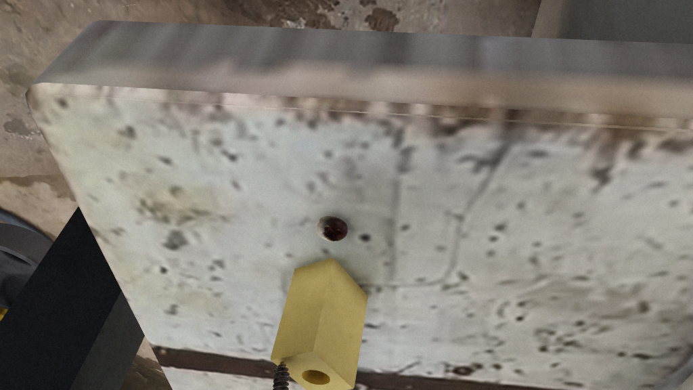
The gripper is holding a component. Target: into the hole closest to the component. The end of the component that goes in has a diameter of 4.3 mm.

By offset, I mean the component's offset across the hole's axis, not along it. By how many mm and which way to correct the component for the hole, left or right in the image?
10 mm right

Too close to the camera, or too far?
Too close.

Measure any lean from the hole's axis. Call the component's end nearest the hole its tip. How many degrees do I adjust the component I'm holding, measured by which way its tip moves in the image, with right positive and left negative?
9°

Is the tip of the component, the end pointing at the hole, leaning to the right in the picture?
No
